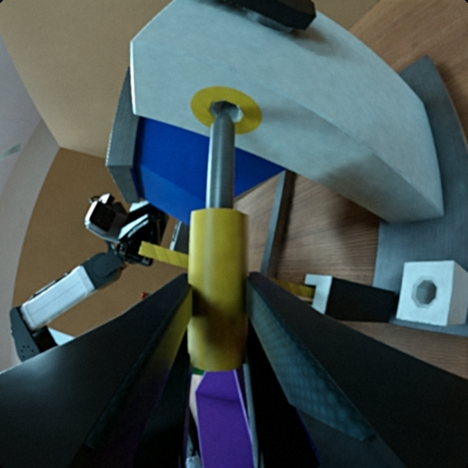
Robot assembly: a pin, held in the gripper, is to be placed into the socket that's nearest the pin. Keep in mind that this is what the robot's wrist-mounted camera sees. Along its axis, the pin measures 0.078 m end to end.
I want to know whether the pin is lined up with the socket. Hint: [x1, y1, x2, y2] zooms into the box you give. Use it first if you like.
[150, 80, 290, 220]
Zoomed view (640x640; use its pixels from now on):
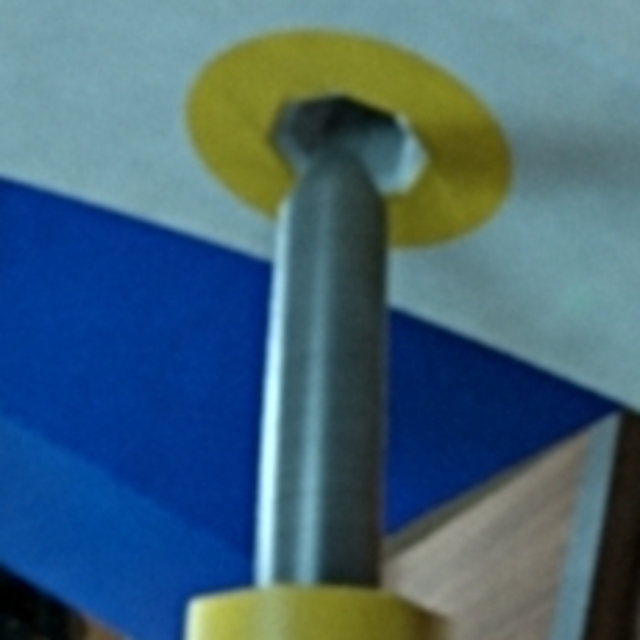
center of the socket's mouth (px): (345, 150)
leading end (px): (338, 163)
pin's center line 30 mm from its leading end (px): (321, 528)
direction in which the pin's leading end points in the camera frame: [0.02, -0.98, 0.17]
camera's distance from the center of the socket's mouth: 8.3 cm
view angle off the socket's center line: 50°
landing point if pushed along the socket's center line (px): (344, 147)
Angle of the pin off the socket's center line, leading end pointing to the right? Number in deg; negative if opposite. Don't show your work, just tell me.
-12
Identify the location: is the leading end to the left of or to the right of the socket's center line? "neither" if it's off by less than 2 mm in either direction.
neither
